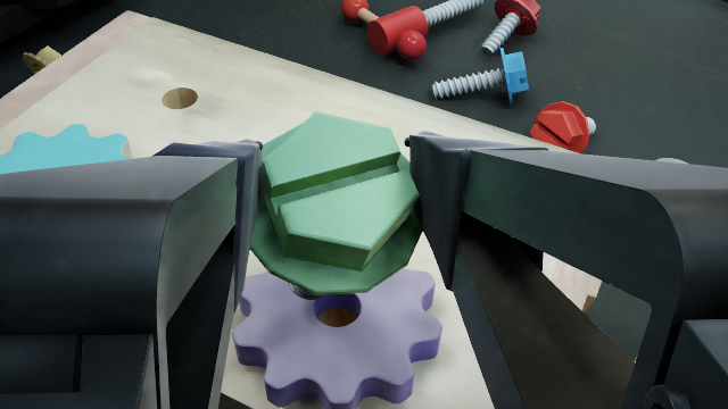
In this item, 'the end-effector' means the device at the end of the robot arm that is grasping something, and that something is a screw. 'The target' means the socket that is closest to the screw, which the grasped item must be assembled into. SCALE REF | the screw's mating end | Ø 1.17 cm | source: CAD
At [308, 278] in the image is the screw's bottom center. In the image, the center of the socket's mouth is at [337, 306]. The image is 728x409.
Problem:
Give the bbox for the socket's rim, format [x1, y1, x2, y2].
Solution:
[313, 287, 361, 326]
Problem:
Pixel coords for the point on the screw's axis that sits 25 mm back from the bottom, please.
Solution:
[318, 243]
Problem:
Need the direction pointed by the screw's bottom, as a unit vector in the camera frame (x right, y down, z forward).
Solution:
[-0.16, 0.39, 0.91]
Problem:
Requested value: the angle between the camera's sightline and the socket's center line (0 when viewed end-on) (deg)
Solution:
36
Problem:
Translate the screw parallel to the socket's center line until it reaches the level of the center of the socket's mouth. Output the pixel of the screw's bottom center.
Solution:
[309, 297]
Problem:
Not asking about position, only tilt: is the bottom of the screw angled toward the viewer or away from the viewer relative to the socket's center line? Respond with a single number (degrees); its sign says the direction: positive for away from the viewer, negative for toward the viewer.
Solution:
21
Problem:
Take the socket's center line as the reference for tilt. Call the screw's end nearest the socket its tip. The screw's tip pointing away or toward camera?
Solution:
away
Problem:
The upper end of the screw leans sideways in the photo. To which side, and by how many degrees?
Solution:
Right, 7°
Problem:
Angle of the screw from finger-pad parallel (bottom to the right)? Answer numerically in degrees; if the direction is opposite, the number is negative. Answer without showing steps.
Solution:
-2
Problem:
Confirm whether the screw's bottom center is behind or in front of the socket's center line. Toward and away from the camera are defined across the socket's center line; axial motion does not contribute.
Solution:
Behind
